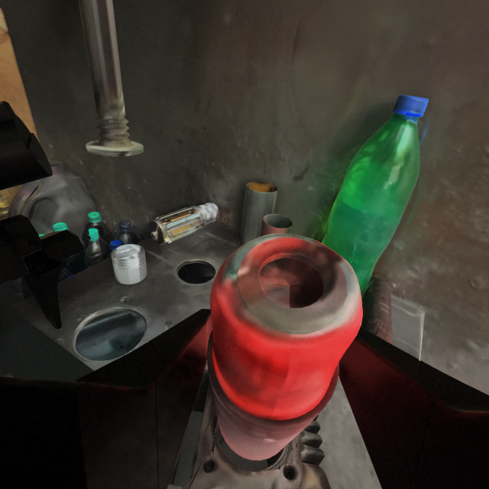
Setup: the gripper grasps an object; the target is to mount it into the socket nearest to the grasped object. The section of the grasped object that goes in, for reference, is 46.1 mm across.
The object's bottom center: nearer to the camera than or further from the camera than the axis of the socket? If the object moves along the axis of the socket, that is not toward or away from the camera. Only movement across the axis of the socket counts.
Nearer

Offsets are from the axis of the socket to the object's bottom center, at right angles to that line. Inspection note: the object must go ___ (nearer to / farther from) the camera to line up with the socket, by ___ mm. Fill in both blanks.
Farther from, 5 mm

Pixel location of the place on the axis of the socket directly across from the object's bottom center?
[257, 404]

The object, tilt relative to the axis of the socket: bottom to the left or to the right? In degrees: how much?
Right, 0.1 degrees

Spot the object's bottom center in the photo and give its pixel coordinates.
[255, 412]

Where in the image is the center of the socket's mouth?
[251, 427]

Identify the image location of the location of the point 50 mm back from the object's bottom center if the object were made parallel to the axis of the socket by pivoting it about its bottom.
[269, 364]

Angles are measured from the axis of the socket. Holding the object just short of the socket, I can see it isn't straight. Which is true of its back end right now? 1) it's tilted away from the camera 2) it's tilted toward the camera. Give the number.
2

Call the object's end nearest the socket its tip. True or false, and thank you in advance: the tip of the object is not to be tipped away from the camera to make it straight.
True

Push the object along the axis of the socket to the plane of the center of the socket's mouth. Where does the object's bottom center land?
[249, 435]

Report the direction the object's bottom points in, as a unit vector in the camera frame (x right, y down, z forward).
[-0.03, 0.69, 0.72]

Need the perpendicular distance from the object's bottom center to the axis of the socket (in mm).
5 mm
